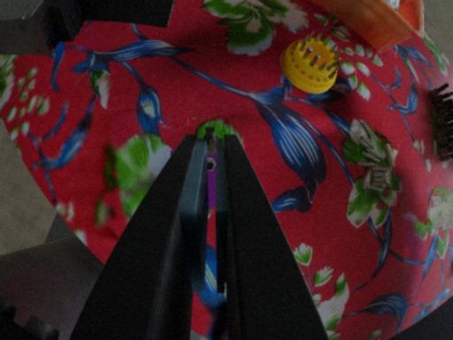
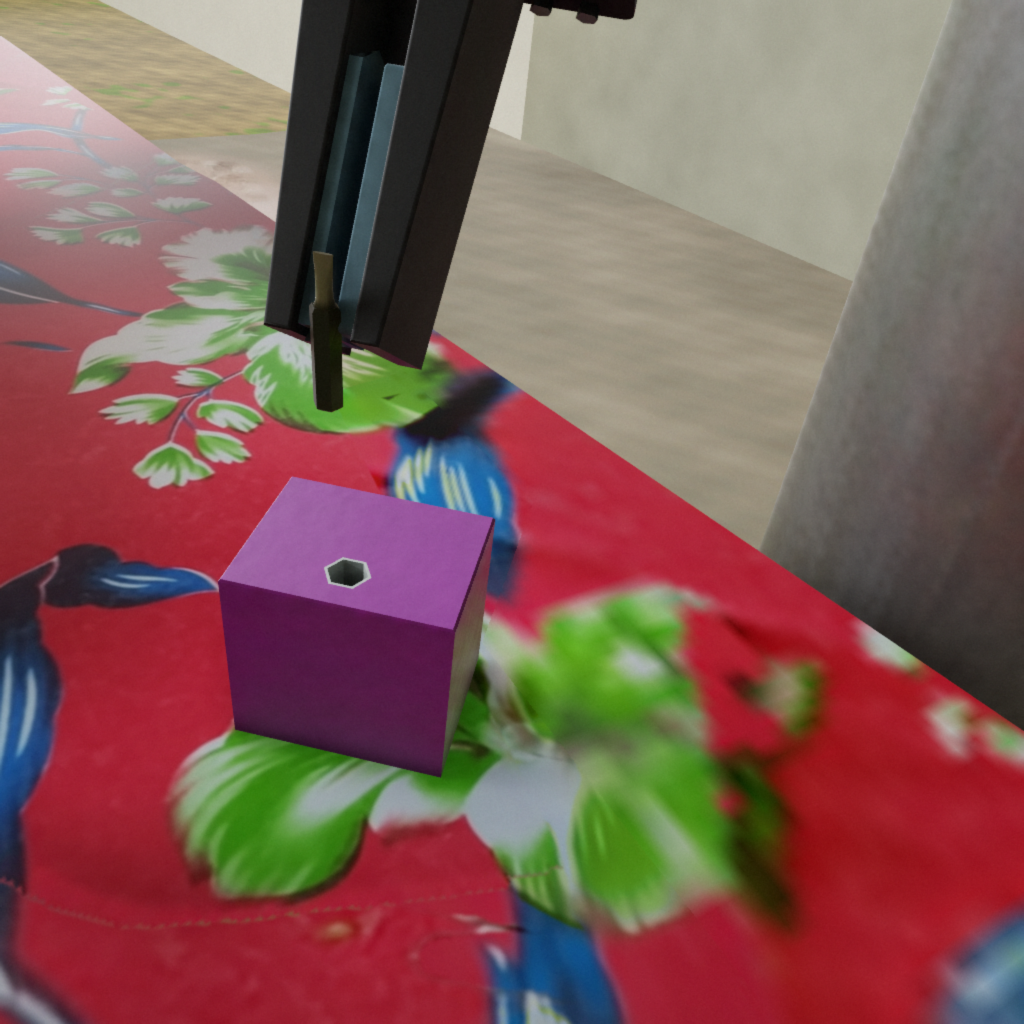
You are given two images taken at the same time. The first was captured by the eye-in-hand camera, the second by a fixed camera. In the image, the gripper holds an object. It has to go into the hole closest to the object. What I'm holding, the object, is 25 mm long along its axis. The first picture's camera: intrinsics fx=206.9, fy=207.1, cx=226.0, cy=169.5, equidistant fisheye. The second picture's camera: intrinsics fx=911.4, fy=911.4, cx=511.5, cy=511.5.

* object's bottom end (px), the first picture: (212, 150)
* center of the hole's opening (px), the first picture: (208, 164)
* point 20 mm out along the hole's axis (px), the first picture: (206, 158)
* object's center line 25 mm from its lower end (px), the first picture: (209, 127)
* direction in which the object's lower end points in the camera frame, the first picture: [-0.04, 0.17, 0.98]
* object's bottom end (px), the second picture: (328, 405)
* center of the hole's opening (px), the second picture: (347, 572)
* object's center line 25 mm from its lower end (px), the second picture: (322, 253)
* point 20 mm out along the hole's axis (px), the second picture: (347, 480)
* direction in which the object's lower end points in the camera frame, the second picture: [-0.10, 0.75, 0.65]
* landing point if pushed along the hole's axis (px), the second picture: (331, 572)
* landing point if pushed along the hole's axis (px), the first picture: (213, 162)
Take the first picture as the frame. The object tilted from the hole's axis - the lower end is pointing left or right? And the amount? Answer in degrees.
0°
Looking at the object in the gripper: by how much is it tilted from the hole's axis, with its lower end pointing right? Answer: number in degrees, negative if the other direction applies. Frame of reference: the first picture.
0
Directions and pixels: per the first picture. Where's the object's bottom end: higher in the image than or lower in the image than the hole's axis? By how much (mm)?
higher, 1.0 mm
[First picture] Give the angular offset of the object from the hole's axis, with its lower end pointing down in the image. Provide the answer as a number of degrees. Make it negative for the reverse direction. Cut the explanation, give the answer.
4
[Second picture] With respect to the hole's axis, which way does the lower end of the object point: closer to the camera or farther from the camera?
farther
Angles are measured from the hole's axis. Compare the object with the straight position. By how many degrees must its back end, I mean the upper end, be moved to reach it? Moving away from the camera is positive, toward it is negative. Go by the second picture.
+4°
